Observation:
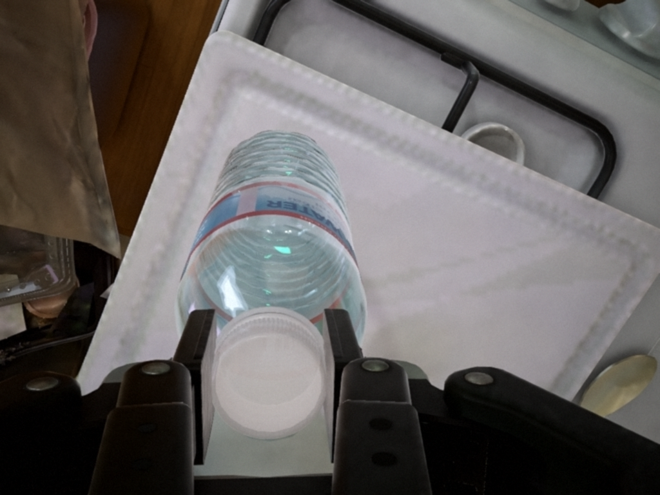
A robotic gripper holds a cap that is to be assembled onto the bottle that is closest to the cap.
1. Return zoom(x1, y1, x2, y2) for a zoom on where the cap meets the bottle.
zoom(90, 205, 380, 495)
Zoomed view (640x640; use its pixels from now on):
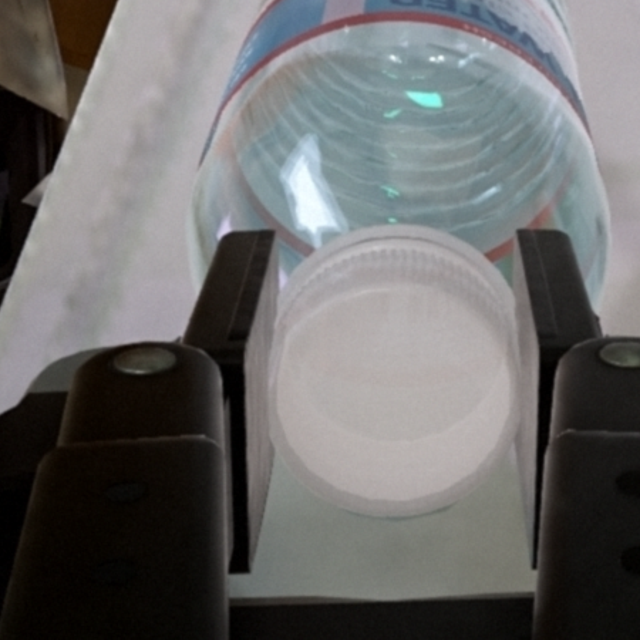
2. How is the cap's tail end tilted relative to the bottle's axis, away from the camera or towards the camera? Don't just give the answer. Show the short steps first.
Leading end at (396, 343)
10 mm back along its center line: (394, 383)
If it were straight, that would be at (394, 394)
The difference has a component of 10.5 px towards the camera
At about 8.13 px/mm, that's 10.5 / 8.13 = 1.3 mm
Its tail end leans asin(1.3 / 10) = 7° that way, so its leading end points away from the camera
Answer: Towards
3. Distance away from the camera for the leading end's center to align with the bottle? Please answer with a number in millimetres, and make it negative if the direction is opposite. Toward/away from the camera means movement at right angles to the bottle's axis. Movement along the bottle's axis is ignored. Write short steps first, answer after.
Leading end at (396, 343), bottle at (394, 438)
Gap along the axis ≈ 5.1 mm
Pushed straight on, it lands at (397, 320)
Its miss has a component of 118.0 px towards the camera
Scale that way ≈ 7.33 px/mm
Offset = 118.0 / 7.33 = 16.1 mm
Answer: +16.1
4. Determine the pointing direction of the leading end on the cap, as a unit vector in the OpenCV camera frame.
[-0.07, -0.25, 0.97]
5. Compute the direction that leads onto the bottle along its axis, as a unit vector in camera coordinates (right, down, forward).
[-0.06, -0.37, 0.93]
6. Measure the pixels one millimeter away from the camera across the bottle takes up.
7.1
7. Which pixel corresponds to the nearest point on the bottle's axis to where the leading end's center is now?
(394, 464)
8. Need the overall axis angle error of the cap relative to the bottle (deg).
7
